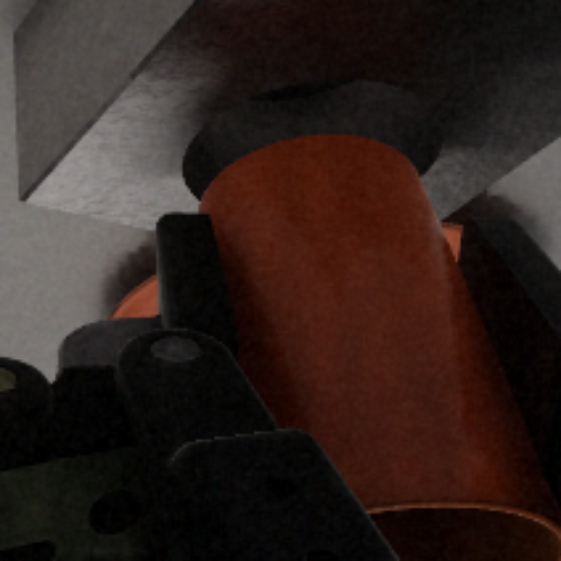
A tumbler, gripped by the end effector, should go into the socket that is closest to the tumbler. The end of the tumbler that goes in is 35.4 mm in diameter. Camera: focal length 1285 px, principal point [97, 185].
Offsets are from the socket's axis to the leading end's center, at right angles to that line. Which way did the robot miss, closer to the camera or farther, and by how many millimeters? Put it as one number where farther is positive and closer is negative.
-3.2 mm

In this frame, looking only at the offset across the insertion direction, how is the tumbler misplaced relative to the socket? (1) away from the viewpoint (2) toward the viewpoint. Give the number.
2

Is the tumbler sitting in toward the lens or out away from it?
in

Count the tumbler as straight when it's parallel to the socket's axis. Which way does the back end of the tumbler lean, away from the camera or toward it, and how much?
Toward the camera, 6 degrees.

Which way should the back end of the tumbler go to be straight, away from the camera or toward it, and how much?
Away from the camera, 6 degrees.

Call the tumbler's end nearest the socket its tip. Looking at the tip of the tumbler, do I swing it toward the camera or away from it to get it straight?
Toward

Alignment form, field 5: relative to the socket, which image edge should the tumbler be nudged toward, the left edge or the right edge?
Right edge

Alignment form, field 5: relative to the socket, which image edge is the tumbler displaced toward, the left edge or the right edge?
Left edge

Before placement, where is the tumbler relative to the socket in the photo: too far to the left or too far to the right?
It's too far to the left.
